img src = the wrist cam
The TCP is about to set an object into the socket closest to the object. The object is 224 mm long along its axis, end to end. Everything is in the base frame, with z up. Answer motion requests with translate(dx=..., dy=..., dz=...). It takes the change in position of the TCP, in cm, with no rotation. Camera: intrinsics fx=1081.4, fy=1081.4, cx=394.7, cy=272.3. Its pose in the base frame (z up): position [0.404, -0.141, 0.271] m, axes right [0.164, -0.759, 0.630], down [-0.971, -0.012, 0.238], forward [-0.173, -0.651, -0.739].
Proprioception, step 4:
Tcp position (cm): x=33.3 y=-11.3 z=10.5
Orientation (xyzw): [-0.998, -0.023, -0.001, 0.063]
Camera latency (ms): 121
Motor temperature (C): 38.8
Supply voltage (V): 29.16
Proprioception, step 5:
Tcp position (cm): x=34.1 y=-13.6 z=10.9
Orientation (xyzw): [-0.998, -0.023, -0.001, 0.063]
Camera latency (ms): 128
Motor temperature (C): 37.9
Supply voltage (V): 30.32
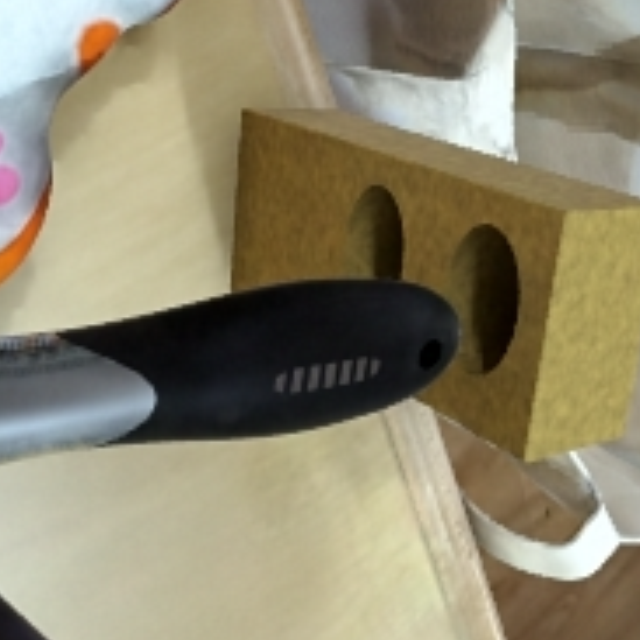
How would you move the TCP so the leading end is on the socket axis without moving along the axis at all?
translate(dx=0.7, dy=0.1, dz=-0.1)

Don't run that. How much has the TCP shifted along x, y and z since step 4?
x=0.8 y=-2.3 z=0.4

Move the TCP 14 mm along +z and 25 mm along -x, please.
translate(dx=-2.5, dy=0.0, dz=1.4)
